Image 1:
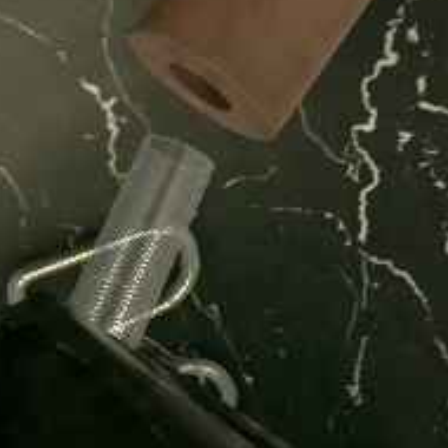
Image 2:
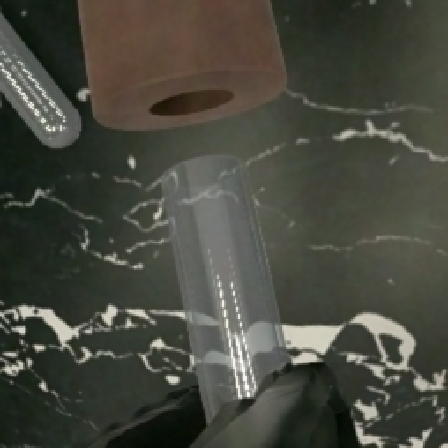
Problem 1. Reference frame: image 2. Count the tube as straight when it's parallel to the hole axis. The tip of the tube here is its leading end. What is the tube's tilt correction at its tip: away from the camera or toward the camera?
The tip needs 13.6° toward the camera.
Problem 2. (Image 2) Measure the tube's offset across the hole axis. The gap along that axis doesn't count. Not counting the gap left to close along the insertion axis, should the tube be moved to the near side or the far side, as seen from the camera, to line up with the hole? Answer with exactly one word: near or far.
far
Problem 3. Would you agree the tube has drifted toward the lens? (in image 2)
Yes
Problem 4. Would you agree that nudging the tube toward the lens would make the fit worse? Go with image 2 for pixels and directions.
Yes
